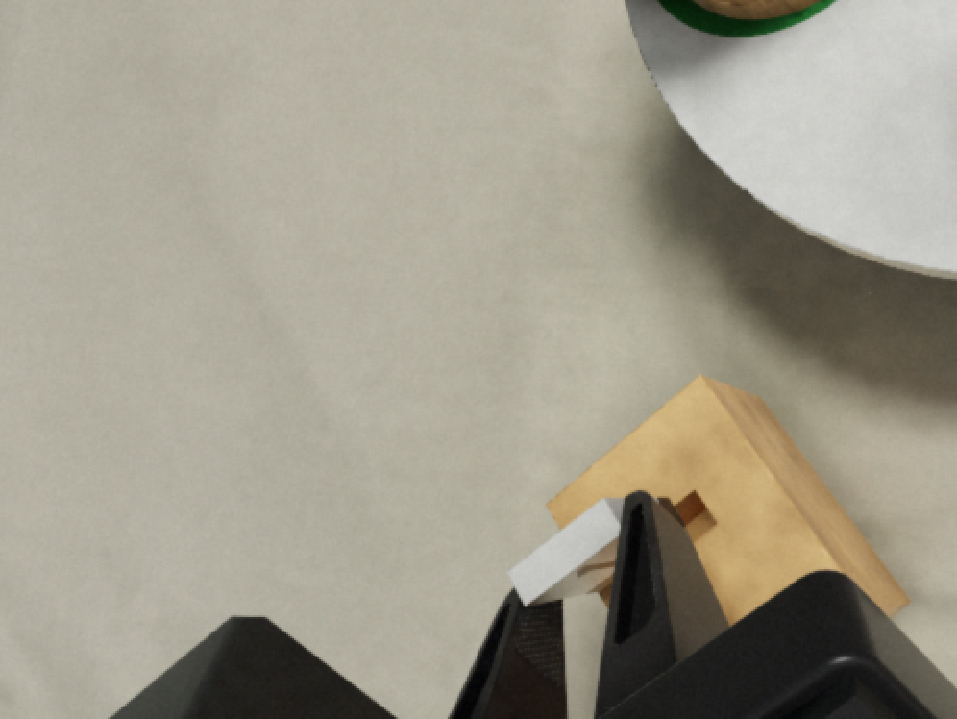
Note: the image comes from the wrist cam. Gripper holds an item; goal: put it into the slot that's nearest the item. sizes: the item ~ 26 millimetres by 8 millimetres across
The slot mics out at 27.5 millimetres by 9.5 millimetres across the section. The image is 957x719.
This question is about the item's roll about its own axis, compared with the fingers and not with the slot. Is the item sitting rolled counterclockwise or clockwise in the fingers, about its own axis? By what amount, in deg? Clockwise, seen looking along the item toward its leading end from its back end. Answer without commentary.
0 degrees
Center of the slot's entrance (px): (661, 542)
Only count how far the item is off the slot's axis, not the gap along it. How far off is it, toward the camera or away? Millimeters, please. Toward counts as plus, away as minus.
-3.6 mm
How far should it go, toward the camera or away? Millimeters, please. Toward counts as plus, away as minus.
+3.6 mm
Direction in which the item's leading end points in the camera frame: [0.37, 0.16, 0.91]
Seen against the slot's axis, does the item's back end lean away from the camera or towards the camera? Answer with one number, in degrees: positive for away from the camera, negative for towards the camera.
-1
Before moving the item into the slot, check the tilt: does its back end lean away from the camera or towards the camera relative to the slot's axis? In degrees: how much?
Towards, 1 degree
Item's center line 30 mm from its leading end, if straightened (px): (572, 544)
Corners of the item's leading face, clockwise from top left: (585, 561), (670, 496), (689, 525), (602, 590)
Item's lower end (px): (636, 543)
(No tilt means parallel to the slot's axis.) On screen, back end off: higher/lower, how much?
Lower, 2°
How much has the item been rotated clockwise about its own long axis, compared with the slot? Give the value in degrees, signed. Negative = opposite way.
2
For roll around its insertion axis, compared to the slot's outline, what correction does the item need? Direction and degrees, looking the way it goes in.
Counterclockwise 2°
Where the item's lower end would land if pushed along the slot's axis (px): (647, 543)
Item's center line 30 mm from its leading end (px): (575, 551)
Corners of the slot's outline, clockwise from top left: (607, 560), (694, 489), (717, 523), (628, 595)
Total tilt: 3 degrees
